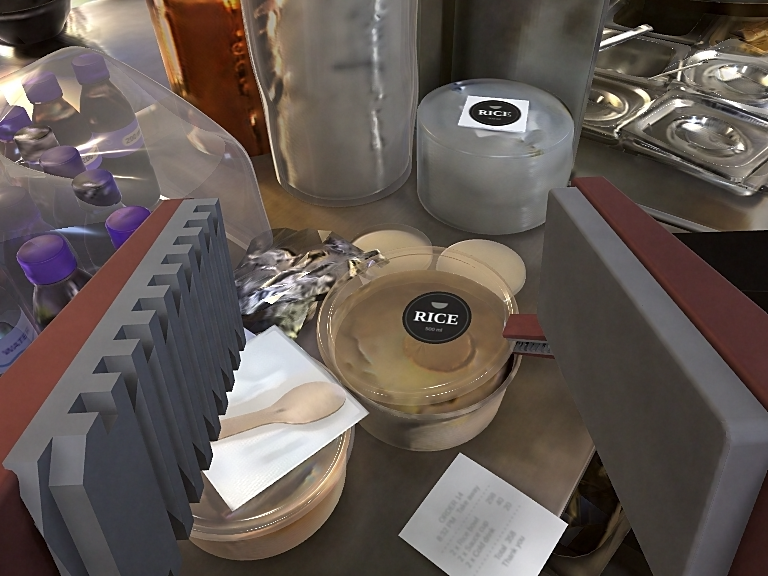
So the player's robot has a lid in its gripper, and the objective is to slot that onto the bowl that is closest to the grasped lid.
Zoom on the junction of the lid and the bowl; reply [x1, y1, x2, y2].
[270, 170, 640, 540]
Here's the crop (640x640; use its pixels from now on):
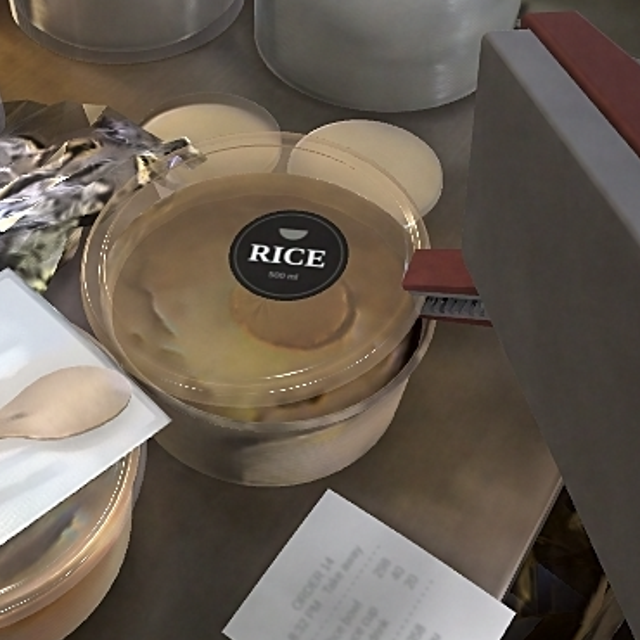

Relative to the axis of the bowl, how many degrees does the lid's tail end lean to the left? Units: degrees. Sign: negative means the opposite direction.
6

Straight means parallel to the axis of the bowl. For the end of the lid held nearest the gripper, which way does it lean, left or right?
left

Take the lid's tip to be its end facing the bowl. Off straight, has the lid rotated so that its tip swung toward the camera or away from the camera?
Away from the camera

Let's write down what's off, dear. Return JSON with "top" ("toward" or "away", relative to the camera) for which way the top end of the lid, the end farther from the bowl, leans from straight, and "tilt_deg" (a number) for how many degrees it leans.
{"top": "toward", "tilt_deg": 2}

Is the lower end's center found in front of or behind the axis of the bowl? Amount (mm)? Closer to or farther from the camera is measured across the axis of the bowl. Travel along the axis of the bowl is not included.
6.1 mm behind

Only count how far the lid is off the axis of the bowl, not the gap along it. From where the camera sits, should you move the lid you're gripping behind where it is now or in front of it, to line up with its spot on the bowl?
In front
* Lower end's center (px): [252, 257]
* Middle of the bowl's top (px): [266, 284]
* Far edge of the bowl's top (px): [268, 170]
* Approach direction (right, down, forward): [0.03, 0.71, 0.70]
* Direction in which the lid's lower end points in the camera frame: [0.12, 0.69, 0.72]
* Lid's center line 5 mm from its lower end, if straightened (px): [253, 249]
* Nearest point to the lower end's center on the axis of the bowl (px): [267, 268]
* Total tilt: 6 deg
